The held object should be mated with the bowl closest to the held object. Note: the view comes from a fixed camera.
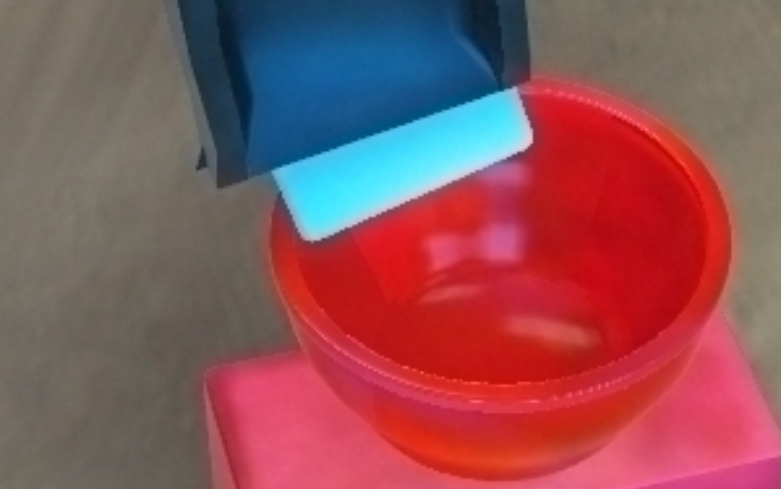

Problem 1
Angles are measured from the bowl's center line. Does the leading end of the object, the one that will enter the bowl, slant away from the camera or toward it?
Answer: toward
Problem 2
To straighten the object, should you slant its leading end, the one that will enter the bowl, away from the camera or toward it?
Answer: away
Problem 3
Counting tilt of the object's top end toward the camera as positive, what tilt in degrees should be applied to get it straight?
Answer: 11°
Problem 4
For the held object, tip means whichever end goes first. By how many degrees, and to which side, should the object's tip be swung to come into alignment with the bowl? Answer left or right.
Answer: 19 degrees, left
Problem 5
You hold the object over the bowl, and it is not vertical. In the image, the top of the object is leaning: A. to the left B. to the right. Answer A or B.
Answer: A
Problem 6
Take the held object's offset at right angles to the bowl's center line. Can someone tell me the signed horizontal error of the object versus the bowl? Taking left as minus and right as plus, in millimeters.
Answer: -11 mm
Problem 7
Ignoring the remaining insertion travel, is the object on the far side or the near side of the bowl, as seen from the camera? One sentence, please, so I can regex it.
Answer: It is on the near side.
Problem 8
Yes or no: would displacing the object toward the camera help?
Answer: No
